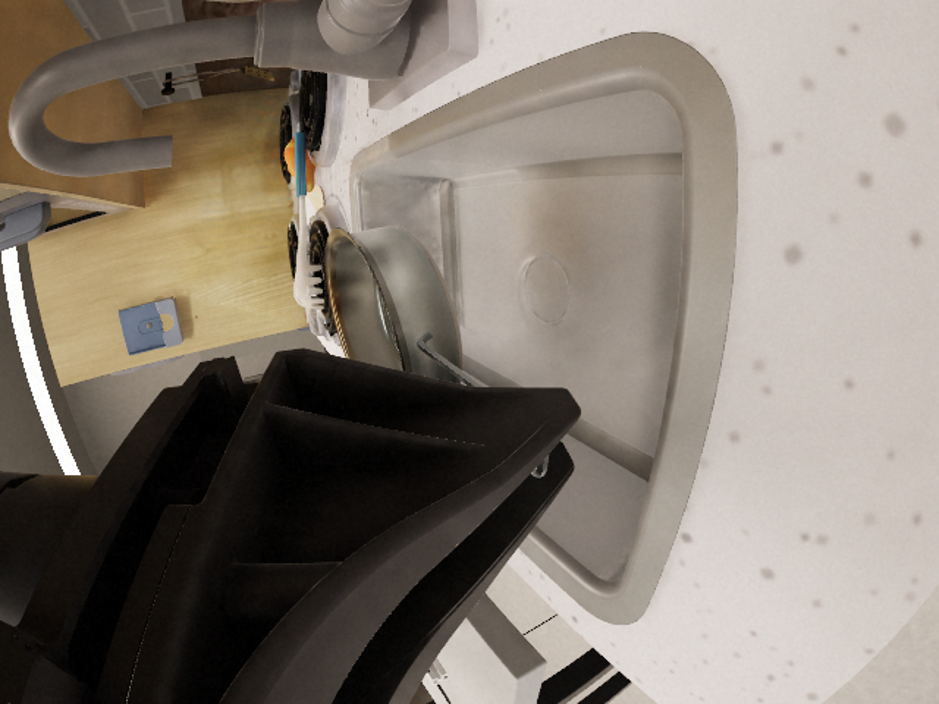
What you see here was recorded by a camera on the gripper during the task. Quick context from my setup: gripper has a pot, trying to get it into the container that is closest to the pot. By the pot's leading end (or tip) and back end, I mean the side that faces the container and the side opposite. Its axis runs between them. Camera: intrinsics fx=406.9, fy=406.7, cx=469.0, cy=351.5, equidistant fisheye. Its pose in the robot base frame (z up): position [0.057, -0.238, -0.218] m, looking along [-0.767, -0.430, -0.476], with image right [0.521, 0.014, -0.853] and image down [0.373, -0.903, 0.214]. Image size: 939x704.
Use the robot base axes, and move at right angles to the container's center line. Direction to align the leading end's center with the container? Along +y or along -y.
+y
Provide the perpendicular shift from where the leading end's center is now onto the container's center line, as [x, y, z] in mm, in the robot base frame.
[6.8, 2.5, 0.0]
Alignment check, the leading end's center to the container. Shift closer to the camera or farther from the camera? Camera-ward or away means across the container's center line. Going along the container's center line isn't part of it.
closer
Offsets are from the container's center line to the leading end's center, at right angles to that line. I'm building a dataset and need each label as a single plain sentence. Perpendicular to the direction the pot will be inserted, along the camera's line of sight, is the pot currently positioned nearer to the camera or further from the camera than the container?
It is positioned further from the camera.
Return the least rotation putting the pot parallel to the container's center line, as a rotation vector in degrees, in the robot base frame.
[-5, -2, 0]
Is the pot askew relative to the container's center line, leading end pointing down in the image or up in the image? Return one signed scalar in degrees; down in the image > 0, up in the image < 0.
-6
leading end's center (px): (415, 316)
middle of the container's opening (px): (435, 313)
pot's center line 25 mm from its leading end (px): (367, 332)
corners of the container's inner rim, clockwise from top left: (352, 171), (680, 64), (613, 609), (373, 382)
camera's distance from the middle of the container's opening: 19.0 cm
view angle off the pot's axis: 68°
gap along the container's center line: 7 mm
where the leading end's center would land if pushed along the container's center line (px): (429, 314)
